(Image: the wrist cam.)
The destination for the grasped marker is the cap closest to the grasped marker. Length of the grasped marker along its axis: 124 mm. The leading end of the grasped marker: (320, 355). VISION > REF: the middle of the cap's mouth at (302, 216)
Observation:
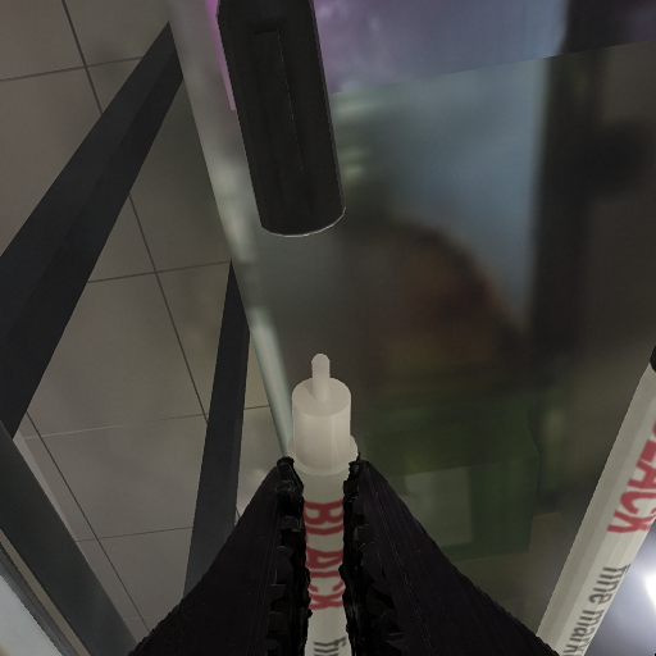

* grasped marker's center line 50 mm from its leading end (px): (324, 590)
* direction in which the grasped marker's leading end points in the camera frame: [-0.01, -0.80, -0.60]
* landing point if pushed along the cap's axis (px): (301, 257)
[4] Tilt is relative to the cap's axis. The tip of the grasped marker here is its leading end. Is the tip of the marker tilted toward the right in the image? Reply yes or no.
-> yes
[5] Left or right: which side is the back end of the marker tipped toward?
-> Left
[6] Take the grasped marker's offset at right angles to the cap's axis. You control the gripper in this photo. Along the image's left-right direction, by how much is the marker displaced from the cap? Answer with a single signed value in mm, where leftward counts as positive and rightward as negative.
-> +1.0 mm
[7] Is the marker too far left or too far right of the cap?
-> left
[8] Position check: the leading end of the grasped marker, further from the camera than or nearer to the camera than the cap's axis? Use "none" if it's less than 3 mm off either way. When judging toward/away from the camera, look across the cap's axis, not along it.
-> nearer
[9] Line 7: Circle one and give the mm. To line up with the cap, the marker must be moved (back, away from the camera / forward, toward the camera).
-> Back, away from the camera, 9.5 mm
